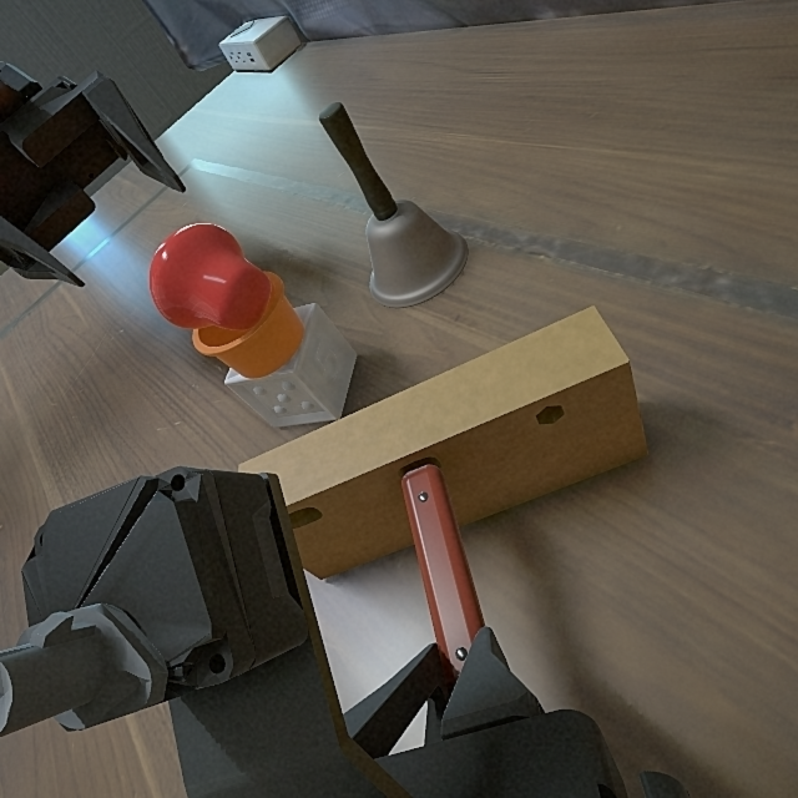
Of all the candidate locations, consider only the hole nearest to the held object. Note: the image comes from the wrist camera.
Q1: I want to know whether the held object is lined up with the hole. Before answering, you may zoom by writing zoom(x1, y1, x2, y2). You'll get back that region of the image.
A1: zoom(310, 410, 520, 620)
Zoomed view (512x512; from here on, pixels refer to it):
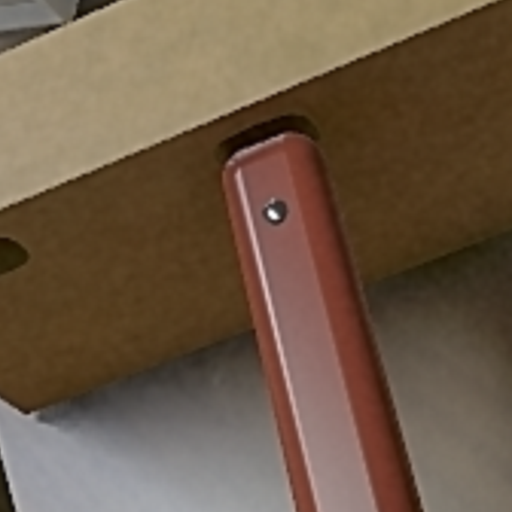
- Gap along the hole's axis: 3.6 mm
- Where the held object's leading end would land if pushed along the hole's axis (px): (264, 130)
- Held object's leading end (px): (269, 147)
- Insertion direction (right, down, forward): [-0.16, -0.72, 0.67]
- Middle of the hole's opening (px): (265, 144)
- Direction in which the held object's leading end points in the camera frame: [-0.20, -0.80, 0.57]
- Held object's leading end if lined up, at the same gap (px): (269, 161)
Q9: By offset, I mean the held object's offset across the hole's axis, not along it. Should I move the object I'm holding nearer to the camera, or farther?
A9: I should move it farther.
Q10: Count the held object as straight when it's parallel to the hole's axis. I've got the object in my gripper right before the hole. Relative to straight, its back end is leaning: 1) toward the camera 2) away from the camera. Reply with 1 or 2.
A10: 2
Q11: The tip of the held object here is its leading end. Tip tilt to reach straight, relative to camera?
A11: 7° away from the camera.
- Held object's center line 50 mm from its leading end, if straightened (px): (336, 436)
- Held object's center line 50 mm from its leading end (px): (344, 450)
